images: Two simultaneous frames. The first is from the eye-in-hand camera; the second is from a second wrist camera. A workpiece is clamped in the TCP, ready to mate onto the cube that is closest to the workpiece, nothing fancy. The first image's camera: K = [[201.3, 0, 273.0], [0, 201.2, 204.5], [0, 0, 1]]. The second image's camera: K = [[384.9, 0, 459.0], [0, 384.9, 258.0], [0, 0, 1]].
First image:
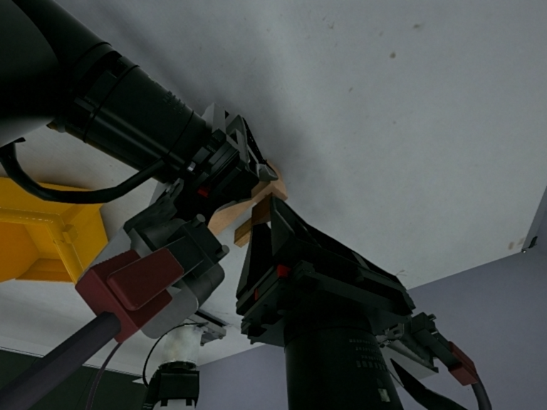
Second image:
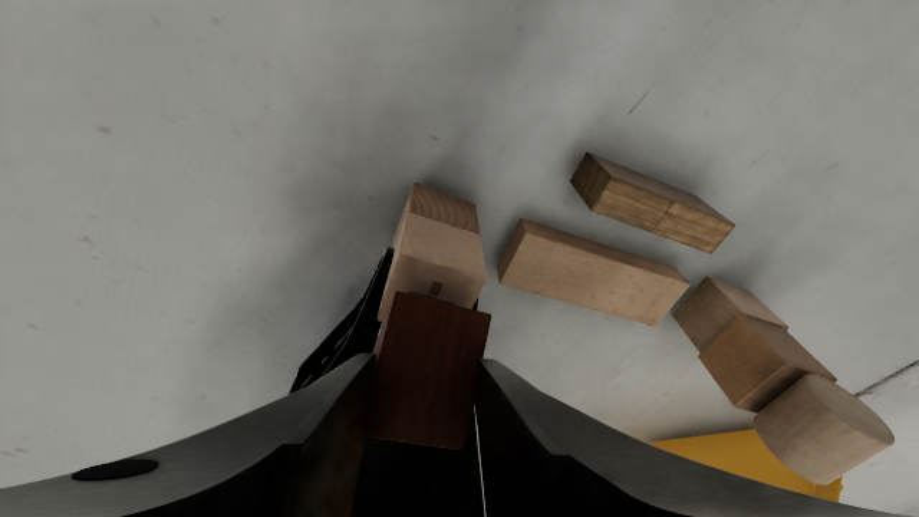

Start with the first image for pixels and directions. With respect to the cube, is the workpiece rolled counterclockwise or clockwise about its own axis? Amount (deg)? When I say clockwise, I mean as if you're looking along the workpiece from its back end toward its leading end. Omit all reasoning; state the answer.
1° clockwise
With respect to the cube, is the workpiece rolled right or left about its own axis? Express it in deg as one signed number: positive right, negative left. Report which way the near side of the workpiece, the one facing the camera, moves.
1
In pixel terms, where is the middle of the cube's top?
(270, 199)
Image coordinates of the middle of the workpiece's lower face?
(270, 207)
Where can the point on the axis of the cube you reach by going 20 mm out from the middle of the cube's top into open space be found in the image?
(271, 210)
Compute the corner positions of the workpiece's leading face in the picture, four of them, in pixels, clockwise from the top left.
(251, 207), (271, 191), (289, 206), (269, 221)
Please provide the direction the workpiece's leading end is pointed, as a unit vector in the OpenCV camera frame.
[-0.05, -0.61, 0.79]
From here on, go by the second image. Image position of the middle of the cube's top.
(430, 301)
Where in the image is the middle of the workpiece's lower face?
(430, 333)
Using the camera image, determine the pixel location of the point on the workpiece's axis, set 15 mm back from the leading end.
(429, 373)
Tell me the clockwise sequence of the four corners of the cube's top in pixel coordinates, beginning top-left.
(399, 253), (488, 279), (456, 341), (375, 321)
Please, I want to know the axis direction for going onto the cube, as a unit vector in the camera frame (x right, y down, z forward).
[-0.04, -0.55, 0.84]
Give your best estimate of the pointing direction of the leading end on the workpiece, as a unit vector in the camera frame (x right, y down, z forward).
[-0.06, -0.59, 0.81]
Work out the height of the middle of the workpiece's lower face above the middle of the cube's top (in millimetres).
15
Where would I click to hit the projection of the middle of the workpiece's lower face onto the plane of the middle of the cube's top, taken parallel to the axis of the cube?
(431, 302)
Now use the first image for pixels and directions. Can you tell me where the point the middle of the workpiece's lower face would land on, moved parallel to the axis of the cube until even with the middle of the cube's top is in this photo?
(269, 199)
